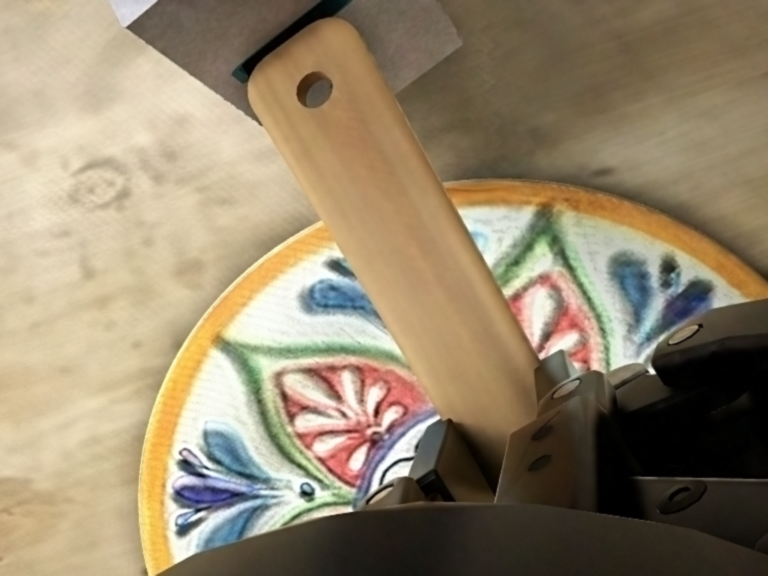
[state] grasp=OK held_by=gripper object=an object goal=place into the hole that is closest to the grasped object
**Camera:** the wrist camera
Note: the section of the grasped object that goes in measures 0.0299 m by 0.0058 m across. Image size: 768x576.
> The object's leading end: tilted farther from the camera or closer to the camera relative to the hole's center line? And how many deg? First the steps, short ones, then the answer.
If it were straight, the object would be seen about 53° from end-on
It's seen about 59° from end-on
Its tail end leans 59 - 53 = 6° farther from the camera, so its leading end points closer to the camera
Answer: closer, 6 degrees
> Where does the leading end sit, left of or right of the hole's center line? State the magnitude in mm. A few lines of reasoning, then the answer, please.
Leading end at (291, 45), hole at (294, 34)
Gap along the axis ≈ 2.1 mm
Pushed straight in, it lands at (287, 38)
Its miss has a component of 8.2 px left
Scale that way ≈ 4.29 px/mm
Offset = 8.2 / 4.29 = 1.9 mm
Answer: left, 1.9 mm
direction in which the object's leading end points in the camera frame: [-0.47, -0.85, 0.23]
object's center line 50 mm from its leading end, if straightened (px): (391, 214)
